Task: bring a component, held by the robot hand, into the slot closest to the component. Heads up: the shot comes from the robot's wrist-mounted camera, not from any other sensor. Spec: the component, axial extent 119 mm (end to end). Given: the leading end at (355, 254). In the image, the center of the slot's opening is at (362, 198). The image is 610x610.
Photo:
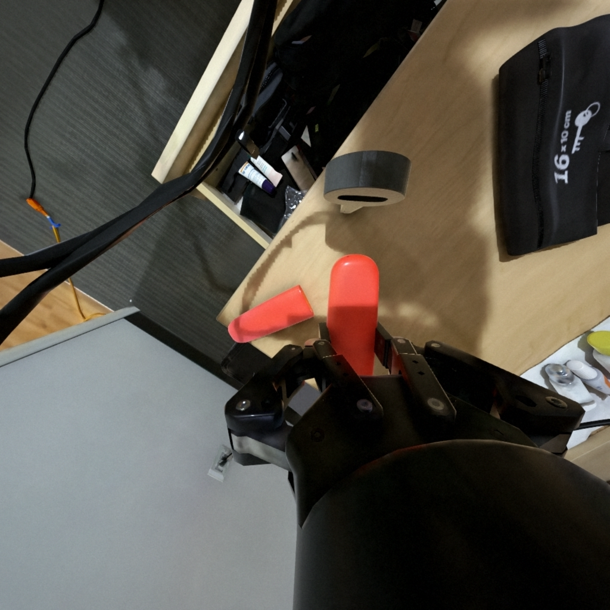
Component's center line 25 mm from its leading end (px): (353, 287)
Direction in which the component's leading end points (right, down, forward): [-0.01, -0.96, -0.29]
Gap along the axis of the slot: 39.2 mm
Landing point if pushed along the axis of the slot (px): (363, 194)
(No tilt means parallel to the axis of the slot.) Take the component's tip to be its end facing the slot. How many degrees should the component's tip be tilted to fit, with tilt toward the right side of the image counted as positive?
5°
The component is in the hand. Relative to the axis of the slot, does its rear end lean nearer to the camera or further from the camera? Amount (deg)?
0°
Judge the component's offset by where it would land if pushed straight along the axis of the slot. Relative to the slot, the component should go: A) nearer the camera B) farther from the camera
B
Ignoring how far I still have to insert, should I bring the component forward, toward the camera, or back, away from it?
I should bring it back.
